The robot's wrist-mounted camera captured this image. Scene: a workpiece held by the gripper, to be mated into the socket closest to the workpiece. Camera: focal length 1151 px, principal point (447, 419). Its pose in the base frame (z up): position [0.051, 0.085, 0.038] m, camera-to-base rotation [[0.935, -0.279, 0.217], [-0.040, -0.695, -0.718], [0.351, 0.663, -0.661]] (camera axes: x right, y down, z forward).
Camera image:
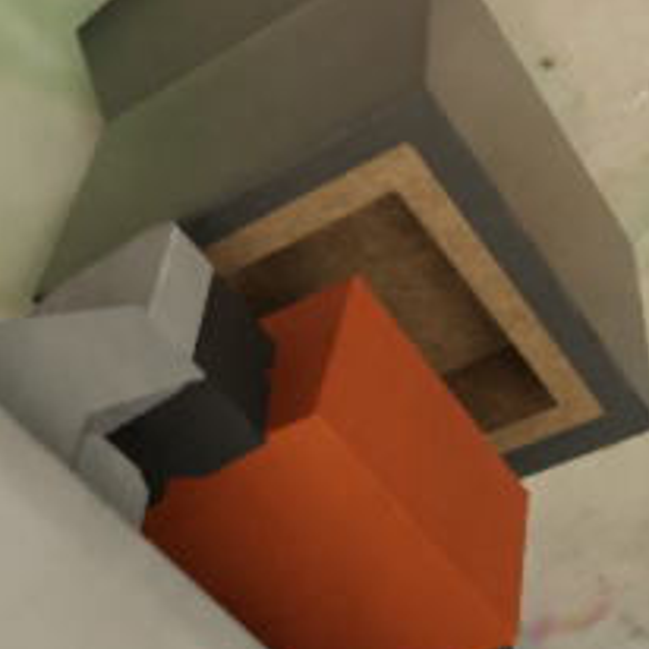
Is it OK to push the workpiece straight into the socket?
No. Tilt the workpiece's tail end 5.5 deg right and 3.1 deg away from the camera, pivoting on its leading end. Move the workpiece 2 mm right and 6 mm away from the camera. Then guide it straight in.
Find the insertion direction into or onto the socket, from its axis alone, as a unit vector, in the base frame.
[0.37, 0.00, -0.93]
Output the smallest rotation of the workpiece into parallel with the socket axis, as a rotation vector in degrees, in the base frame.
[4, 5, 2]
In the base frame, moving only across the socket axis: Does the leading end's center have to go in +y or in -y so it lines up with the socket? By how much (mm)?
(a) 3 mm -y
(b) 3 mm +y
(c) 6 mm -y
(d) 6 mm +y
c
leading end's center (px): (330, 412)
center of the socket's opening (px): (351, 366)
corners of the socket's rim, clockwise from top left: (130, 324), (396, 189), (560, 405), (317, 501)
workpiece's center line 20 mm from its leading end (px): (291, 554)
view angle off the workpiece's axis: 43.4 deg
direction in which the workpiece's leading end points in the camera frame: [0.11, -0.67, 0.74]
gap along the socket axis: 13 mm
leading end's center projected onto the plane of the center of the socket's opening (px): (341, 329)
